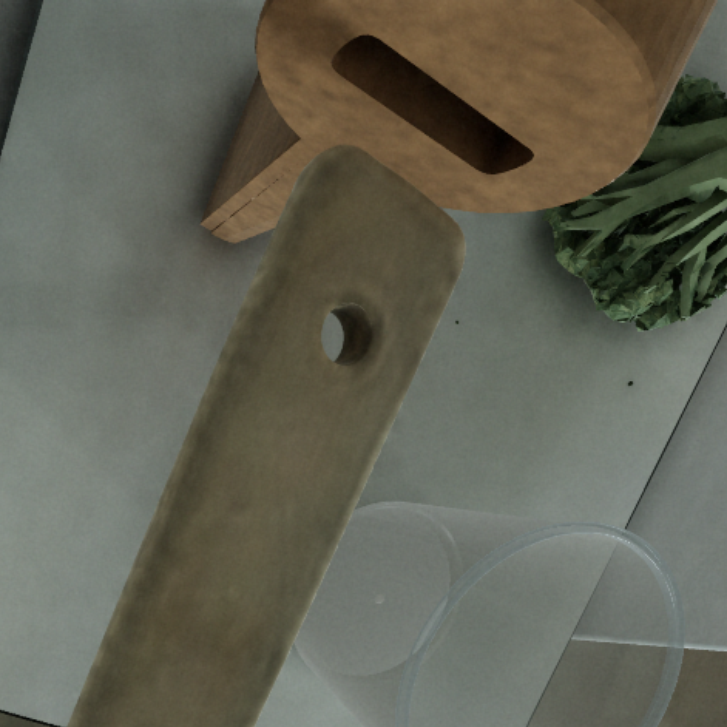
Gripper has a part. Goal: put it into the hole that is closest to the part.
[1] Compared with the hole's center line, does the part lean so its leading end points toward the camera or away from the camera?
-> Away
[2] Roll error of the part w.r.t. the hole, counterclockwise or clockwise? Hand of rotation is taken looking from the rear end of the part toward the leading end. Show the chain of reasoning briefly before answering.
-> Across its leading end, its midline runs from (335, 136) to (458, 230)
Matched to the hole, that would run from (333, 138) to (461, 229)
So it's rolled about 3° clockwise
Answer: Clockwise
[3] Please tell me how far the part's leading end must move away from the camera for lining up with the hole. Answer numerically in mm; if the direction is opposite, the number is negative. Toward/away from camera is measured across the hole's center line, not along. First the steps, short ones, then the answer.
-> Leading end at (400, 186), hole at (433, 111)
Gap along the axis ≈ 10.2 mm
Pushed straight in, it lands at (436, 102)
Its miss has a component of 8.9 px toward the camera
Scale that way ≈ 4.89 px/mm
Offset = 8.9 / 4.89 = 1.8 mm
Answer: +1.8
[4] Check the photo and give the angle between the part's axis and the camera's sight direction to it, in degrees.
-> 62°
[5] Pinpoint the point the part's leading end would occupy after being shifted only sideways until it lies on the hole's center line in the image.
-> (398, 192)
